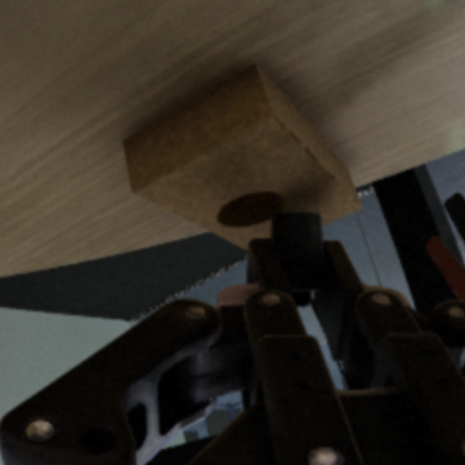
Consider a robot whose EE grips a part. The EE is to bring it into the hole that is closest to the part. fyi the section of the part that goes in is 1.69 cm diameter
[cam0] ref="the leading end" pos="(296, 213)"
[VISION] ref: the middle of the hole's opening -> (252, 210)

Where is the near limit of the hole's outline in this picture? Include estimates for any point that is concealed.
(245, 194)
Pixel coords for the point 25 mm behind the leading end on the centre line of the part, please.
(295, 294)
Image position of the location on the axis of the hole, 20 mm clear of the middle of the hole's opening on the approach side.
(267, 267)
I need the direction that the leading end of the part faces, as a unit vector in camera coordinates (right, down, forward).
[0.01, -1.00, -0.02]
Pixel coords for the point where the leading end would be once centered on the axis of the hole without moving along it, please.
(256, 227)
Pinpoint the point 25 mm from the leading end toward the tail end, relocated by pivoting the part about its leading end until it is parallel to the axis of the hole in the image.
(319, 288)
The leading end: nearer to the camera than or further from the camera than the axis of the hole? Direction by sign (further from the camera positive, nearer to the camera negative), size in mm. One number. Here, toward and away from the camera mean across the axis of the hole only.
-1
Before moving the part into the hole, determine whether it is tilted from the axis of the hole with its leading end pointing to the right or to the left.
Right
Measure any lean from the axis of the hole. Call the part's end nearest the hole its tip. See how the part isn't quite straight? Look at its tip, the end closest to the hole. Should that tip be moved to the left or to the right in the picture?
Left
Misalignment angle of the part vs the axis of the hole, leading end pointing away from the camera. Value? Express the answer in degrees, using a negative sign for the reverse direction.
-21
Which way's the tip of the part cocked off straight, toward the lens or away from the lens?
Toward
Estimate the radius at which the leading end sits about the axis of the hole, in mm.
13 mm
